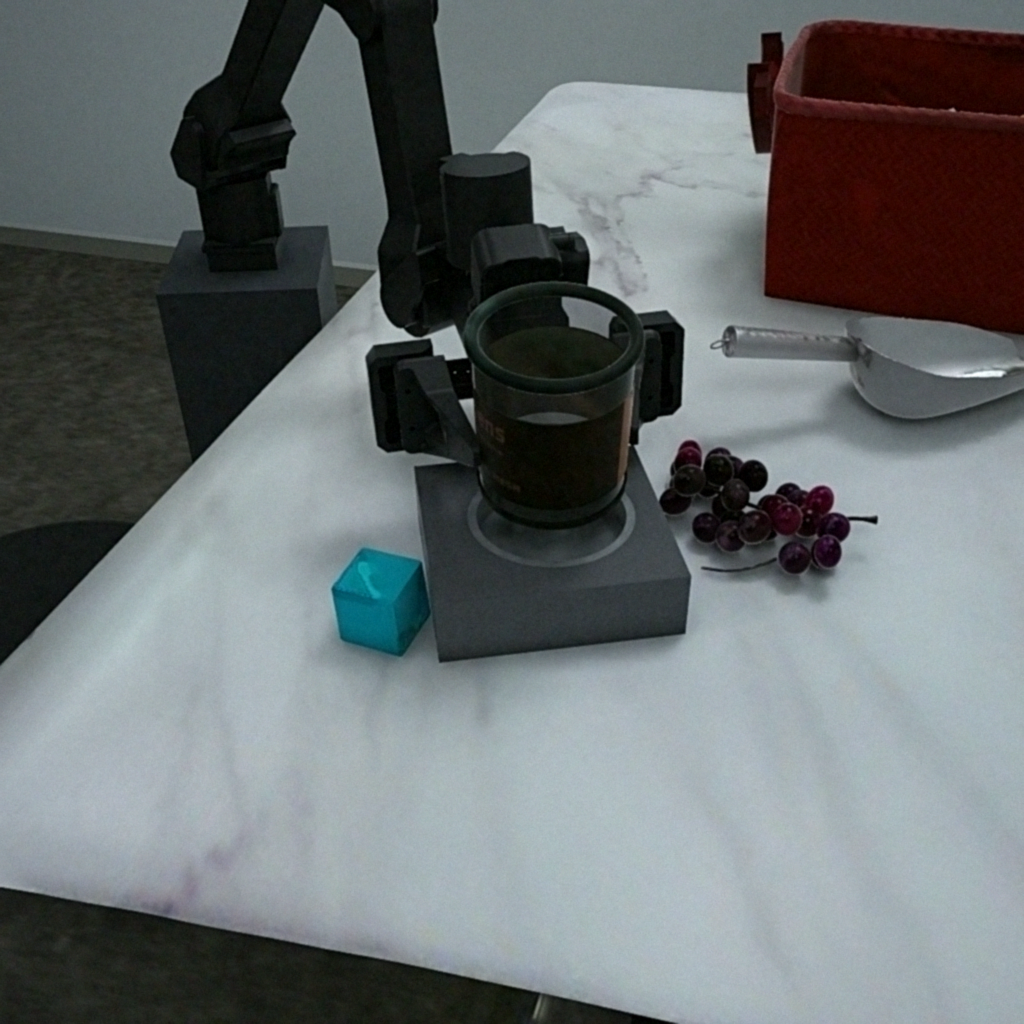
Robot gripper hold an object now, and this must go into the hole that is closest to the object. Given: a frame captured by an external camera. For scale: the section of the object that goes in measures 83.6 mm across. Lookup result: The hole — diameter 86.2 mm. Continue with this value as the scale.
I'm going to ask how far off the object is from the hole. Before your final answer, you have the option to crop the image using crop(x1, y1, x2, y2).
crop(380, 220, 780, 620)
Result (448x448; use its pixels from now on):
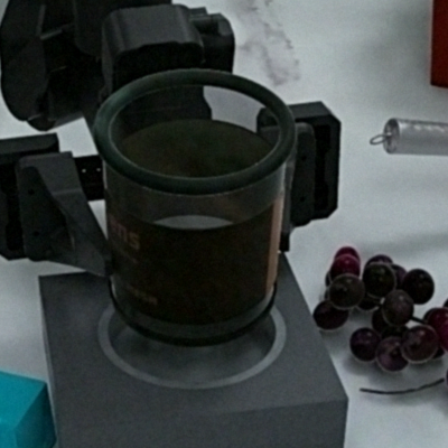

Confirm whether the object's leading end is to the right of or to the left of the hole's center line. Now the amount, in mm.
0.2 mm right

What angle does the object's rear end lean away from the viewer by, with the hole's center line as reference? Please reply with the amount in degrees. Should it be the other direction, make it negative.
-8

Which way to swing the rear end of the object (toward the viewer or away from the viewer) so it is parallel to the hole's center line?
away

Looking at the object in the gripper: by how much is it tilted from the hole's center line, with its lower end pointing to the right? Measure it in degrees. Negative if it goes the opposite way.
0
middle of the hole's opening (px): [191, 329]
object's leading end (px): [192, 288]
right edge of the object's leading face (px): [276, 289]
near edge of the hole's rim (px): [191, 382]
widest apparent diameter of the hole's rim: 168 px
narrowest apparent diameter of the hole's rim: 101 px
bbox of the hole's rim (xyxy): [108, 281, 276, 381]
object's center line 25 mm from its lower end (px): [193, 251]
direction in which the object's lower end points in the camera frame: [0.02, 0.72, 0.70]
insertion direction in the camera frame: [0.01, 0.80, 0.60]
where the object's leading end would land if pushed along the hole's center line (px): [192, 329]
